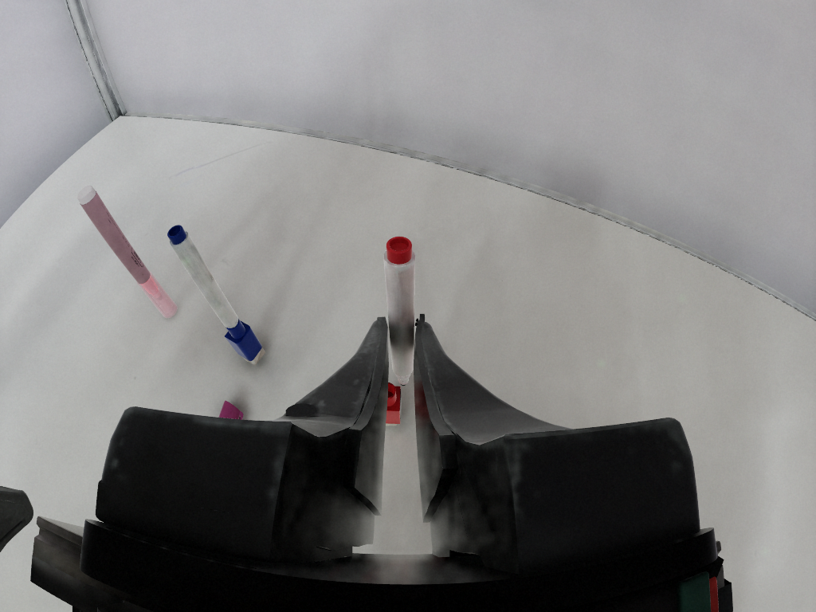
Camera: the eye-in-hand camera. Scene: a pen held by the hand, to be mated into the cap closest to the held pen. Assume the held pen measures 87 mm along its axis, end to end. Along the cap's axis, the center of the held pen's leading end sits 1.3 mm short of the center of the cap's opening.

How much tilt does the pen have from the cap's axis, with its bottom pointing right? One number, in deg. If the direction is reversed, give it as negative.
+0.3

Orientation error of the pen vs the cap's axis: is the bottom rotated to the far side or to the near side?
Near side

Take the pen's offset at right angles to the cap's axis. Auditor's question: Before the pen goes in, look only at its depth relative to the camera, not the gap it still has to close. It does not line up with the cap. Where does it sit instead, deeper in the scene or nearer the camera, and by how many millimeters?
Deeper in the scene, 2 mm

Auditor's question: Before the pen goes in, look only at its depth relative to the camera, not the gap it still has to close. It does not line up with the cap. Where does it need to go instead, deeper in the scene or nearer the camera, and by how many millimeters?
Nearer the camera, 2 mm

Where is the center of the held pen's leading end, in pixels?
[403, 383]

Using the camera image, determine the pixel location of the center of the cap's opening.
[386, 390]

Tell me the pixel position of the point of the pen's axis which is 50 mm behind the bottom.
[401, 320]

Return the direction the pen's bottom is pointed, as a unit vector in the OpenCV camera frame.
[0.01, 0.63, 0.78]

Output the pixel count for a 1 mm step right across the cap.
2.1

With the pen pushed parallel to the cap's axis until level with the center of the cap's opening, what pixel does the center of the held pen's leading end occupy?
[403, 384]

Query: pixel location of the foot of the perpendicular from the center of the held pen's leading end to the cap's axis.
[386, 389]
